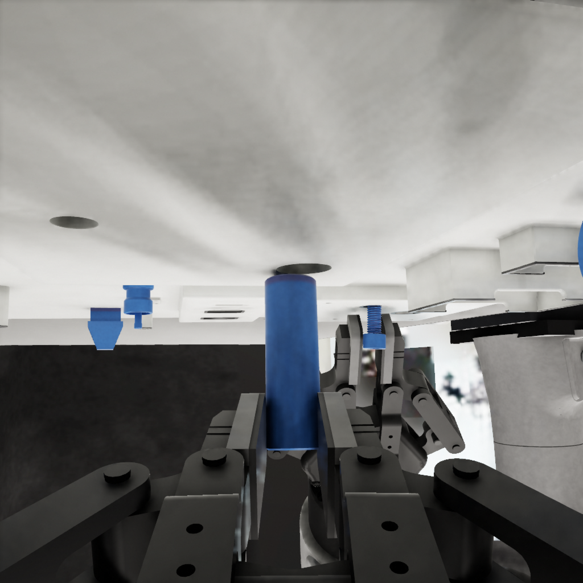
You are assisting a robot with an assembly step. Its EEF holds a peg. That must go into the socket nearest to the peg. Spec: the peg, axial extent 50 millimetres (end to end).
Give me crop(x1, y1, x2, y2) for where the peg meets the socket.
crop(160, 170, 450, 460)
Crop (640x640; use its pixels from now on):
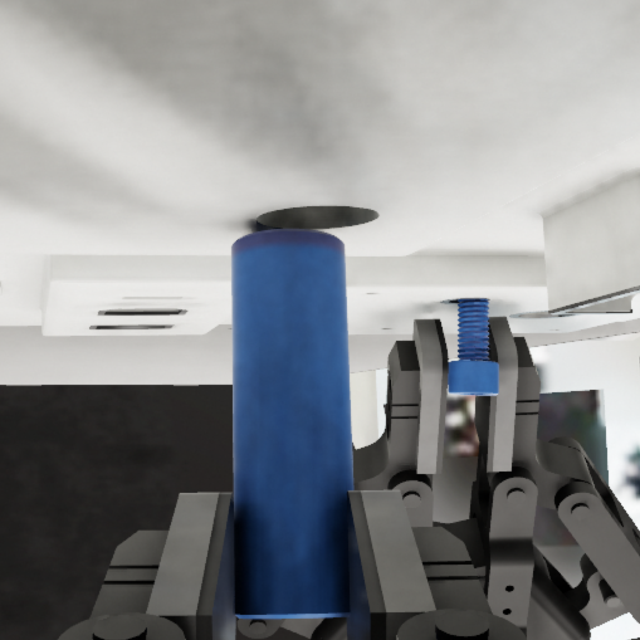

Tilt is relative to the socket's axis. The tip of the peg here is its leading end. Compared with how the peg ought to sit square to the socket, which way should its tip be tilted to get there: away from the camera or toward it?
Toward it

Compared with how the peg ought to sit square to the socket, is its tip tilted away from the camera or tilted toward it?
Away from the camera

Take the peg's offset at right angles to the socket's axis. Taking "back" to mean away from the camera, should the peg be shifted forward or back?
forward

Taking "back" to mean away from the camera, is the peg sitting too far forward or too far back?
too far back

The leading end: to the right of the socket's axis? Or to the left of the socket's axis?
Left

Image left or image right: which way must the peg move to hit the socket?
Image right

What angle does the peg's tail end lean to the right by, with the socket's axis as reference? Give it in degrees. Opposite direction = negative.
-1

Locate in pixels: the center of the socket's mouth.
[318, 218]

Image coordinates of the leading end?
[287, 244]

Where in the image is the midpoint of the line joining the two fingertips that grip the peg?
[290, 585]

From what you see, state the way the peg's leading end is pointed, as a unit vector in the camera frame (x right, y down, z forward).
[-0.02, -0.97, 0.26]

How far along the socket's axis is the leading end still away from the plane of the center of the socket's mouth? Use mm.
2.9 mm

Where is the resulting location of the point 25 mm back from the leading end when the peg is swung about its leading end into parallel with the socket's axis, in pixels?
[293, 423]

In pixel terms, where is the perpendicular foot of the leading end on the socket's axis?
[318, 239]

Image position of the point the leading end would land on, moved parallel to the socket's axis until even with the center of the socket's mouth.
[287, 224]

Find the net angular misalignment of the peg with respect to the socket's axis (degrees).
6
